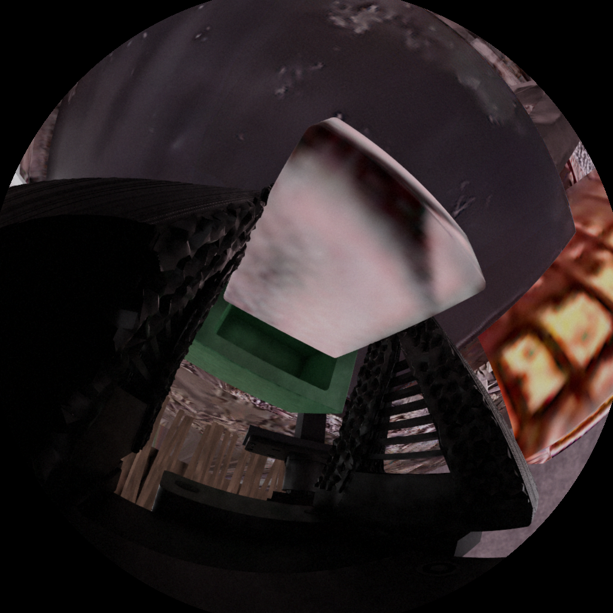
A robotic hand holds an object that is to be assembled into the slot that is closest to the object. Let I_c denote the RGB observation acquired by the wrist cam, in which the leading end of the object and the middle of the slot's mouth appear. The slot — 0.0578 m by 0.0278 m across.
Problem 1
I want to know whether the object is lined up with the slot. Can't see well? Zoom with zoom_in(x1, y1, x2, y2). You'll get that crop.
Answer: zoom_in(80, 160, 440, 520)
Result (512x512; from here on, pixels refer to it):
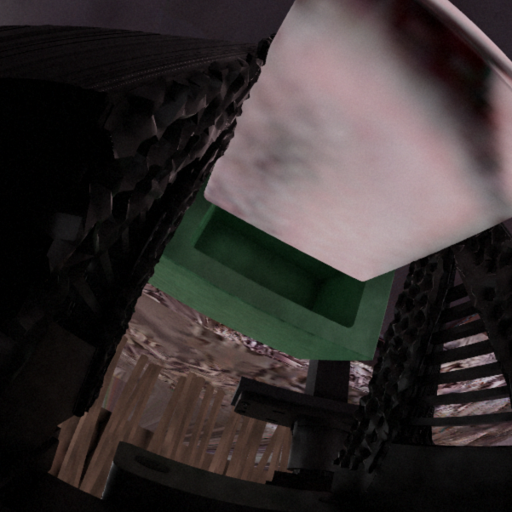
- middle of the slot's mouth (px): (290, 253)
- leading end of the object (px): (299, 212)
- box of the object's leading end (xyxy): [200, 140, 376, 284]
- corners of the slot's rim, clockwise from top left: (231, 173), (372, 258), (352, 329), (187, 243)
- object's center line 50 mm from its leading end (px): (415, 107)
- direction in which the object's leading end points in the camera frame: [-0.48, 0.40, 0.78]
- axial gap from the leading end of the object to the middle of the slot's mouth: 9.6 mm
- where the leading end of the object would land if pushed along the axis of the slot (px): (287, 223)
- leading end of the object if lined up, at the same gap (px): (303, 244)

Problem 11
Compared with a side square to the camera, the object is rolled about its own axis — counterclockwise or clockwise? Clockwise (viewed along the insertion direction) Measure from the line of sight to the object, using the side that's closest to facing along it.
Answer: counterclockwise

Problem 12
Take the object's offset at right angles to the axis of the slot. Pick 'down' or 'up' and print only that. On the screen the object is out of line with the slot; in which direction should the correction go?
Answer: down

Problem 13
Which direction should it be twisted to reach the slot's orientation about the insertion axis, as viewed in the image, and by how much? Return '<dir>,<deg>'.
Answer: clockwise,2.6

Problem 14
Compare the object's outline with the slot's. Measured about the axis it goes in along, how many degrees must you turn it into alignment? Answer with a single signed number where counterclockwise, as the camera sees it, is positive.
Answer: -2.6 degrees

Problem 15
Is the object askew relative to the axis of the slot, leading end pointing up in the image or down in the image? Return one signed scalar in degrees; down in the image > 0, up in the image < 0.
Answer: 0.7
